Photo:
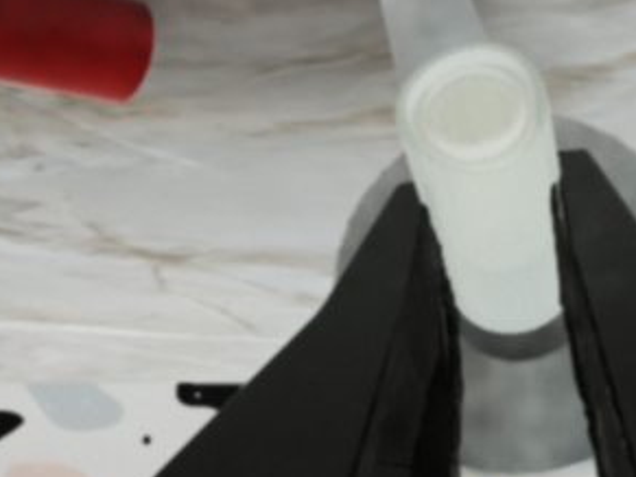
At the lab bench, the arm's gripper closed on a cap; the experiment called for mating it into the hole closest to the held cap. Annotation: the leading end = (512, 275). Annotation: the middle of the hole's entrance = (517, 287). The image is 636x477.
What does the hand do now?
Swing the cap's tail end 3 degrees to the right and 14 degrees toward the bottom of the picture, pivoting on its leading end. Then push it straight in.
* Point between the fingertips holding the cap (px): (501, 215)
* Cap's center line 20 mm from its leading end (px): (492, 189)
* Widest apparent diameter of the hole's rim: 148 px
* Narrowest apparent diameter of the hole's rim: 144 px
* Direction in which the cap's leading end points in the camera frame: [0.07, 0.50, 0.86]
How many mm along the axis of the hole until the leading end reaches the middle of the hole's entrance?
Can't tell exactly from nearly end-on: roughly 0 to 12 mm. A side view would settle it.
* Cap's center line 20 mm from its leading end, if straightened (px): (502, 233)
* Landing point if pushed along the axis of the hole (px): (515, 288)
